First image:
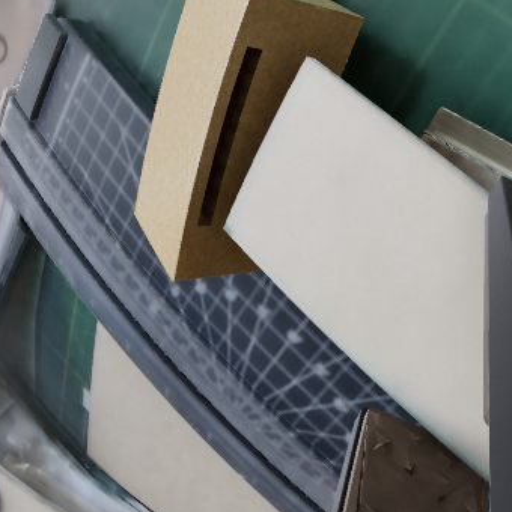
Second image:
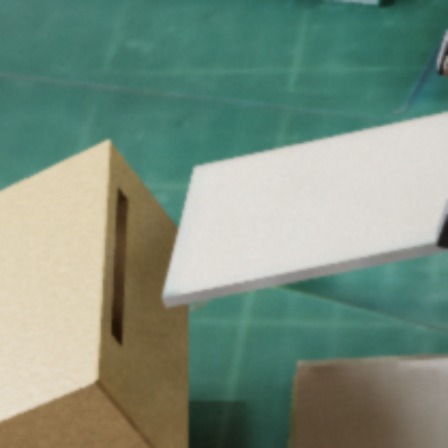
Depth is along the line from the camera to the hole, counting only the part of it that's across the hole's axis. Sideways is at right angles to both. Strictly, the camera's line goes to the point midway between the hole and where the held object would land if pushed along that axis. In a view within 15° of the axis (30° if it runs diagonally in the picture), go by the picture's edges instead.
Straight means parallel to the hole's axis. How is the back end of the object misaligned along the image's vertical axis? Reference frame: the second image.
Tilted down
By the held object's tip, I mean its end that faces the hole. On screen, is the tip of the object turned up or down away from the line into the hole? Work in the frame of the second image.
up
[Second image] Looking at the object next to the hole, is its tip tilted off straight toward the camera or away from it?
Its tip is tilted off toward the camera.
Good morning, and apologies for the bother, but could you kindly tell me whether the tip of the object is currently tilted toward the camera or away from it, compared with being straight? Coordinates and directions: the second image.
Toward
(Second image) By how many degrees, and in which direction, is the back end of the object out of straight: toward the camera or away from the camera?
2°, away from the camera
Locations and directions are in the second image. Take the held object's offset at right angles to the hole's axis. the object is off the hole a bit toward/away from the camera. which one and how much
away, 5.2 mm
